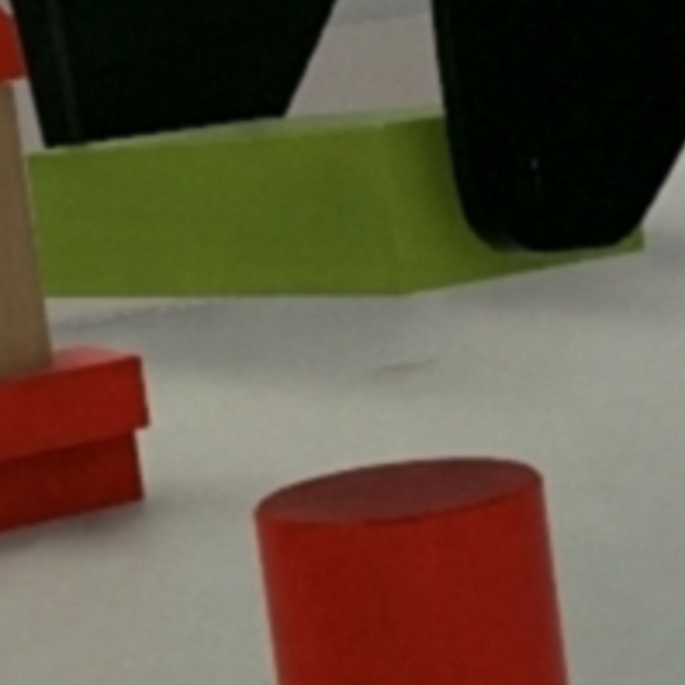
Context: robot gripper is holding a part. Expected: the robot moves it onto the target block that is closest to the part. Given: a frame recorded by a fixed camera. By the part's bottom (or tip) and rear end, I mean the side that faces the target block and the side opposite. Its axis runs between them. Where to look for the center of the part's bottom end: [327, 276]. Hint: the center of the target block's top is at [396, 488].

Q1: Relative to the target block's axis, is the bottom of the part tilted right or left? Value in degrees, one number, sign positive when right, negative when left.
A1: -1.0
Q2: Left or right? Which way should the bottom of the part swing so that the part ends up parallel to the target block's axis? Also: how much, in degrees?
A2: 1.0° right
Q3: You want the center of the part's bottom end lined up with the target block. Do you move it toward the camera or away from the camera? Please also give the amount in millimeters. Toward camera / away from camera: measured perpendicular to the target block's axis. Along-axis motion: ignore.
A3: 1.3 mm toward
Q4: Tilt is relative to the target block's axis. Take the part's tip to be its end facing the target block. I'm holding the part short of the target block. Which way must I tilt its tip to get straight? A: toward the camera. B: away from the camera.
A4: B
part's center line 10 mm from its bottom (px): [314, 158]
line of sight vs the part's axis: 85.4°
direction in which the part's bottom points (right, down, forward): [0.12, 0.99, 0.07]
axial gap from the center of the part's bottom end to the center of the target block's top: 18.5 mm
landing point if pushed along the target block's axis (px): [357, 490]
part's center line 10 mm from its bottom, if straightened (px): [311, 158]
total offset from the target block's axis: 3.6 mm
